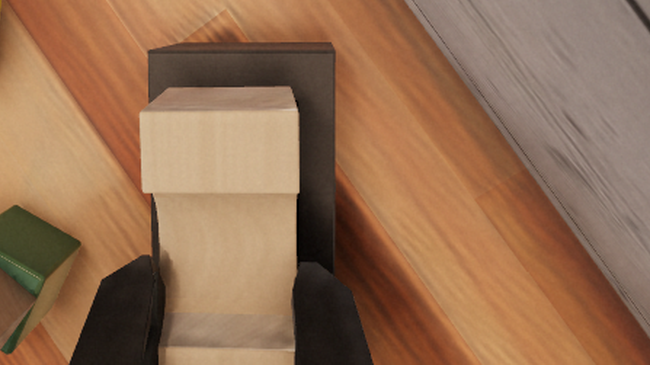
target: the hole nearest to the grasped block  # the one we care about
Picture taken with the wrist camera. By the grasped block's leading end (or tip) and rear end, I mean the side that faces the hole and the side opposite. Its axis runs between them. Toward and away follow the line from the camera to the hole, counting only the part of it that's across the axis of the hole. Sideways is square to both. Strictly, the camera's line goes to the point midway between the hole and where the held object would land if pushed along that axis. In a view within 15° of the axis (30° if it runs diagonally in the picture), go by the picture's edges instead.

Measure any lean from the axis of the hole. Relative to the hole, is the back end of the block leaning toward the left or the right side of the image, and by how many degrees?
Toward the right side, 5.0 degrees
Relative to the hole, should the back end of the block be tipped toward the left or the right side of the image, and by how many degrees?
Toward the left side, 5.0 degrees
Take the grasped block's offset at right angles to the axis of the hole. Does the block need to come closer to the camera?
No.
